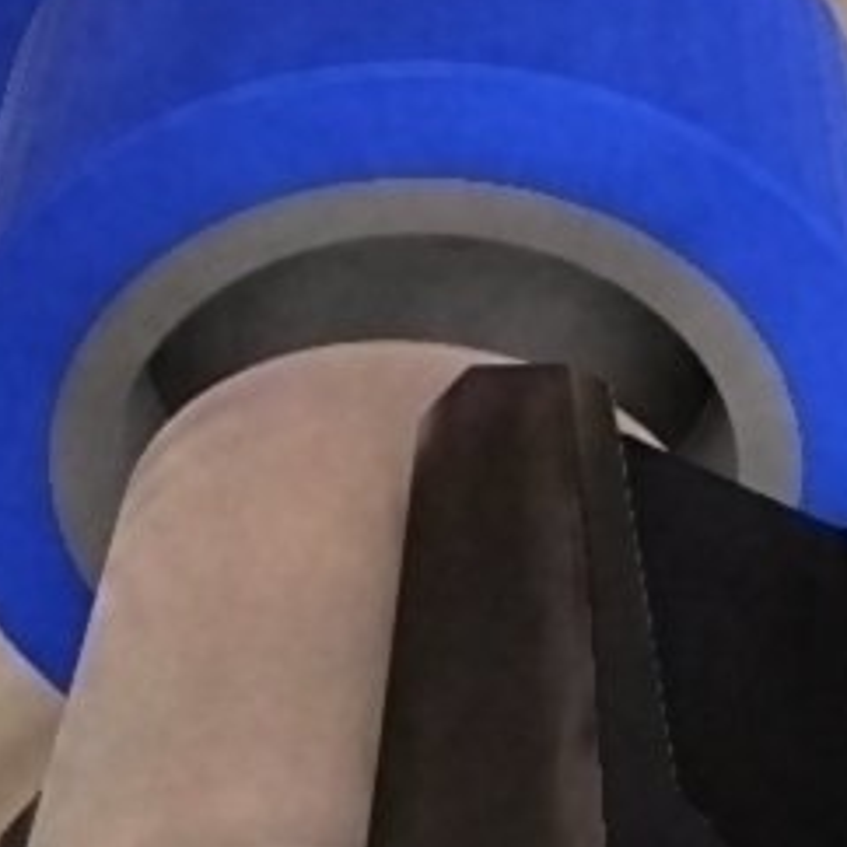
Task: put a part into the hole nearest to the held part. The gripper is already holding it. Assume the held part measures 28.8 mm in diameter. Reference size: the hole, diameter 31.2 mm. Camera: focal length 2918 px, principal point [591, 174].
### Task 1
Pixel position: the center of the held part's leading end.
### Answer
[423, 557]

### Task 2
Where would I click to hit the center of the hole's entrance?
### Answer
[427, 484]

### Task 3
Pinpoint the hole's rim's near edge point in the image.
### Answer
[437, 233]

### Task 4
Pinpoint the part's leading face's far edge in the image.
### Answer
[417, 753]

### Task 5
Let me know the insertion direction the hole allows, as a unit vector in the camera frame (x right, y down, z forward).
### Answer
[-0.02, -0.58, 0.82]

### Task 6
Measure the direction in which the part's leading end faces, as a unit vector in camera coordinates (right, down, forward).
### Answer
[0.07, -0.63, 0.78]

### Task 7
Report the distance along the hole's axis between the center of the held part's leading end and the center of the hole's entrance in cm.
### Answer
0.74 cm

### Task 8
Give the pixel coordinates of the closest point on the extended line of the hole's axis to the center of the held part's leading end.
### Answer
[423, 586]

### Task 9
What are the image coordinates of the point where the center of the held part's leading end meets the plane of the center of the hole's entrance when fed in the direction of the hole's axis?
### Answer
[427, 455]

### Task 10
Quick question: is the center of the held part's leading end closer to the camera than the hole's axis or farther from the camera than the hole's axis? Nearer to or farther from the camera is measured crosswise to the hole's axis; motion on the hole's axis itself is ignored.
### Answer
Closer

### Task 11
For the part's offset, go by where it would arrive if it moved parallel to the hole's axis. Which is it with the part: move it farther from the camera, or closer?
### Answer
Move it farther from the camera, 1.9 mm.

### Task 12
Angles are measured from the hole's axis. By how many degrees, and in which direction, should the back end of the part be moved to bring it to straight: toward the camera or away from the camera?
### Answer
4°, toward the camera
